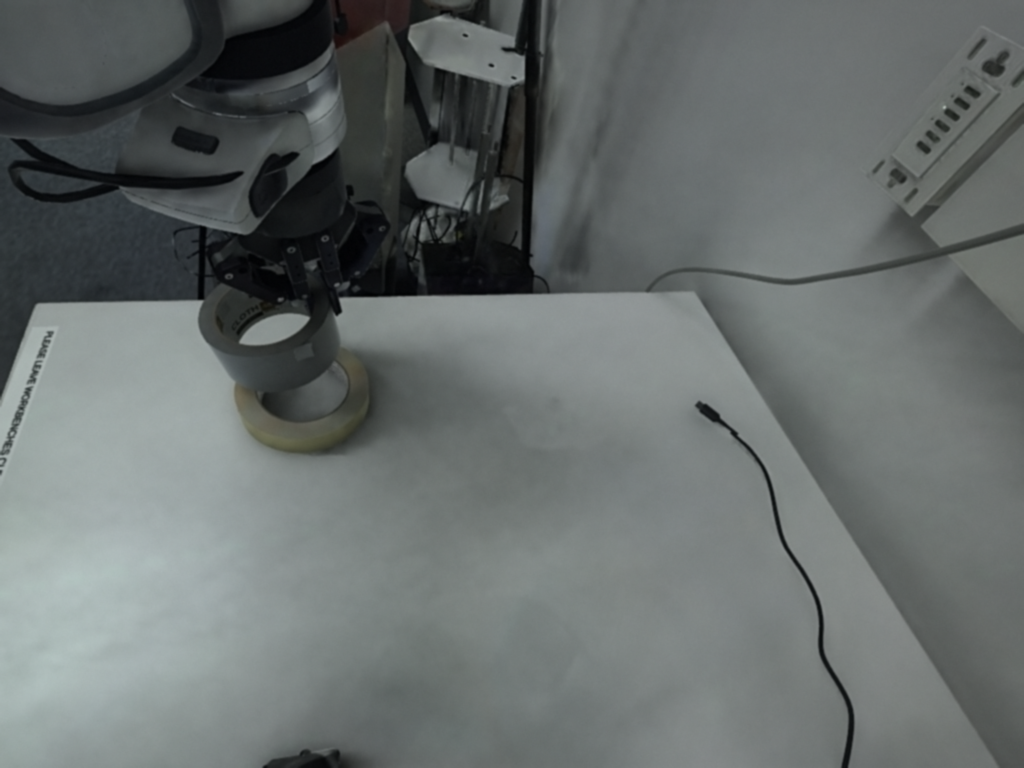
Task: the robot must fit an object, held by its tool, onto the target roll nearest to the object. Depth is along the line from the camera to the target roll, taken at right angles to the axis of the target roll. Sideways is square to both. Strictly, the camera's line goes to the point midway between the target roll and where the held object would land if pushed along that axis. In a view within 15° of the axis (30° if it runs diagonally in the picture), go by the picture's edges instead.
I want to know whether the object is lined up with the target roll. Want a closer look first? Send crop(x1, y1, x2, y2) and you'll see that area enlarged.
crop(110, 230, 440, 560)
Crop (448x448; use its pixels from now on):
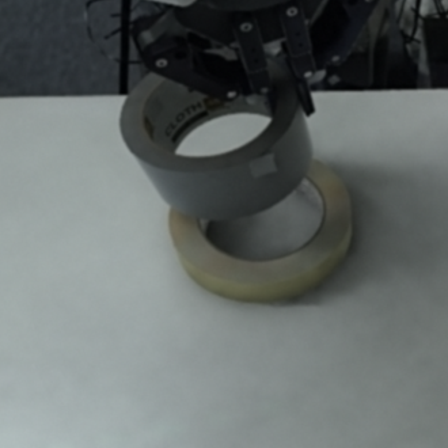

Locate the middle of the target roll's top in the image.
[263, 211]

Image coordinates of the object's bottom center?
[234, 156]

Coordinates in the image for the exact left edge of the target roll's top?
[167, 226]

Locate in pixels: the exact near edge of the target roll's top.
[277, 282]

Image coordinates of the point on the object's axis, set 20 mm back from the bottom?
[225, 137]

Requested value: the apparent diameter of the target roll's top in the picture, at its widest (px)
183 px

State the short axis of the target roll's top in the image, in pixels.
135 px

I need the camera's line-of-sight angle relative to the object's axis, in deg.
42 deg

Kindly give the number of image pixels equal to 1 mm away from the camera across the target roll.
1.2

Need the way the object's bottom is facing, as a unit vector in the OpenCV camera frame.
[-0.08, 0.56, 0.83]

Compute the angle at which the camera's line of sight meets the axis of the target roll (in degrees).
37 deg

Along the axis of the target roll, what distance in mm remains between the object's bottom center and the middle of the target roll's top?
26.2 mm

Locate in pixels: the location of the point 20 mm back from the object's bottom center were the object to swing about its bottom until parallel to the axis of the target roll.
[230, 136]

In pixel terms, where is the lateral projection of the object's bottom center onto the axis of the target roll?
[259, 187]

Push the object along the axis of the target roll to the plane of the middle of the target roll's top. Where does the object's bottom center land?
[239, 181]

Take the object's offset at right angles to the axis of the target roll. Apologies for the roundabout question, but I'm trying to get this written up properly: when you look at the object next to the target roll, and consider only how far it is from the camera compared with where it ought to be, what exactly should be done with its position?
Move it closer to the camera

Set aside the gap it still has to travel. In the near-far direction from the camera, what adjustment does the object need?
Move it nearer the camera.

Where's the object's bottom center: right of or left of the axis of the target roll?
left

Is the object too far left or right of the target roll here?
left

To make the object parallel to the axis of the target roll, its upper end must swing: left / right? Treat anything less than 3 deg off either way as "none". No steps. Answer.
right

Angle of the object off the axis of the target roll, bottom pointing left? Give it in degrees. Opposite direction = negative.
-9
